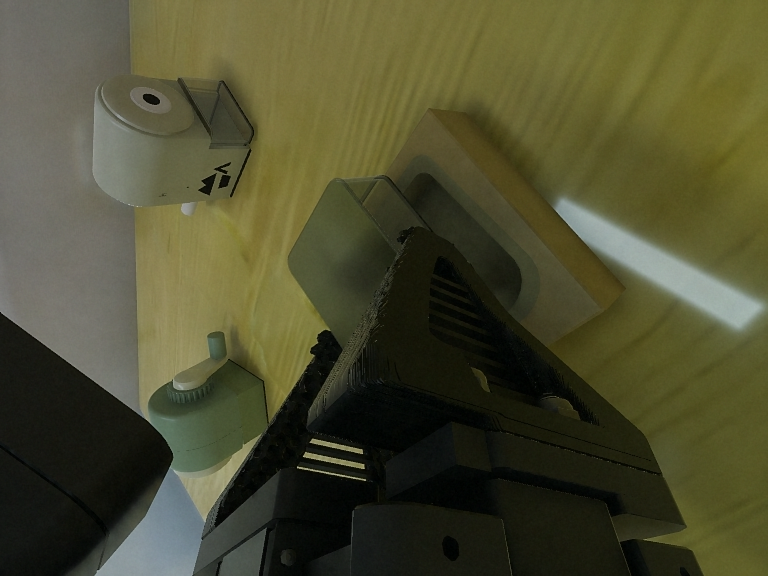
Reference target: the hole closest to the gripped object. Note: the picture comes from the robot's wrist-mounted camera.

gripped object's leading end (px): (395, 270)
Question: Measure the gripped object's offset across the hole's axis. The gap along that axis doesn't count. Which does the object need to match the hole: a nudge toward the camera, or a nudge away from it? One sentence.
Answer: It needs a nudge toward the camera.
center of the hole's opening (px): (433, 268)
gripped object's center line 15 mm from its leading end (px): (369, 280)
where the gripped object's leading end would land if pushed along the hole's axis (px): (414, 264)
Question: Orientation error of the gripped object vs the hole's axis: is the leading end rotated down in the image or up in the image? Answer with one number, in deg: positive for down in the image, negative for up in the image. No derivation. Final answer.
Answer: -1
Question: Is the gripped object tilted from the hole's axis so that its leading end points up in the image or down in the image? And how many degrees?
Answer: 1° up
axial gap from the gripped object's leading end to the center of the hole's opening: 12.2 mm
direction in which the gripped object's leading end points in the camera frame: [0.64, -0.26, 0.72]
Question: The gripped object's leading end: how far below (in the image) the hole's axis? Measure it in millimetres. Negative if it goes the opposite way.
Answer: -4.2
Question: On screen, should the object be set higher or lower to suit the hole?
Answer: lower
